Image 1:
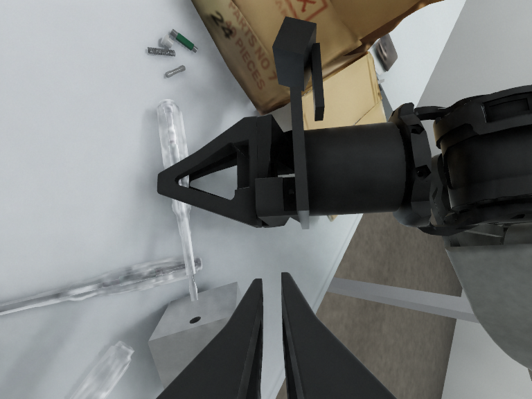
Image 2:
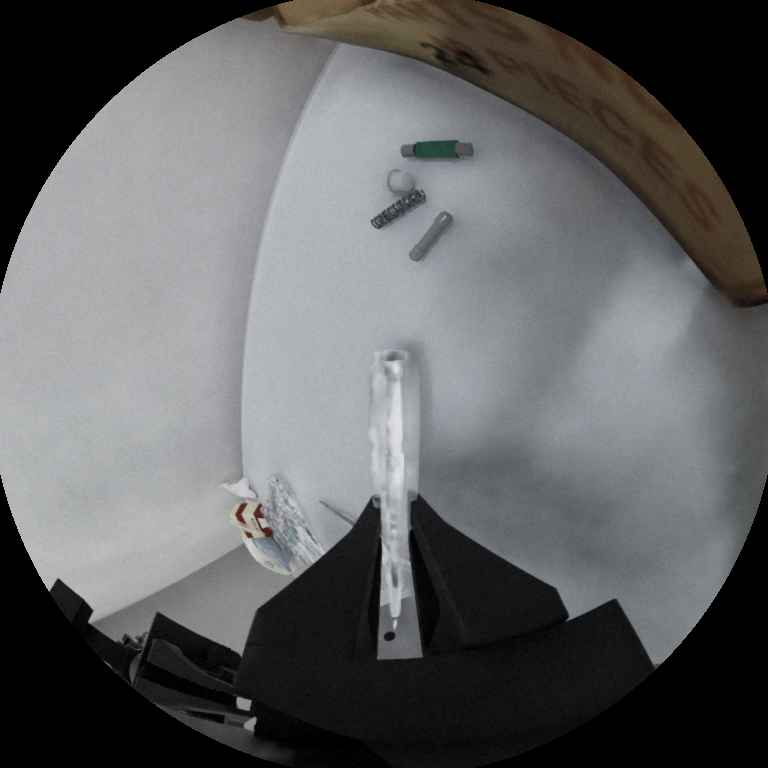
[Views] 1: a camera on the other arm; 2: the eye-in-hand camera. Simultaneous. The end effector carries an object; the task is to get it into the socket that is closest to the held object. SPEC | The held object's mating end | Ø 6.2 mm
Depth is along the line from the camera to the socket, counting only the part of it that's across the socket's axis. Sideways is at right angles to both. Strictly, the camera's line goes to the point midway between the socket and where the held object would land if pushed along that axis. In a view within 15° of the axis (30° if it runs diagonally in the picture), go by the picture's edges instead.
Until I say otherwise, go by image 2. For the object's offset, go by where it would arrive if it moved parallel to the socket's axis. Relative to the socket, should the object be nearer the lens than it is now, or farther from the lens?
Farther
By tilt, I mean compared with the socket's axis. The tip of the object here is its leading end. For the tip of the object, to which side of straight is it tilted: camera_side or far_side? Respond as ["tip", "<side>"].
["tip", "far_side"]
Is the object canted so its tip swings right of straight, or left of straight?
Left
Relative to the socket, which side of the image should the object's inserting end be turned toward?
Right
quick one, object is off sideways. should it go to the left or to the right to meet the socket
to the left
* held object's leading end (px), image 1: x=194, y=300
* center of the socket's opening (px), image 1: x=195, y=320
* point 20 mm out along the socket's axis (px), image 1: x=185, y=290
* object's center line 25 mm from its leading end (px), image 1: x=189, y=261
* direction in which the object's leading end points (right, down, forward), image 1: [0.20, 0.95, -0.22]
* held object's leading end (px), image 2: x=394, y=627
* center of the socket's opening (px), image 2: x=389, y=636
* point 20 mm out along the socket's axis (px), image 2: x=376, y=620
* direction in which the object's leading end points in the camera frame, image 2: [0.02, 0.99, 0.14]
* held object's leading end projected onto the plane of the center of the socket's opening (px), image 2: x=400, y=635
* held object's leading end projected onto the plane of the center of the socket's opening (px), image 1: x=199, y=314
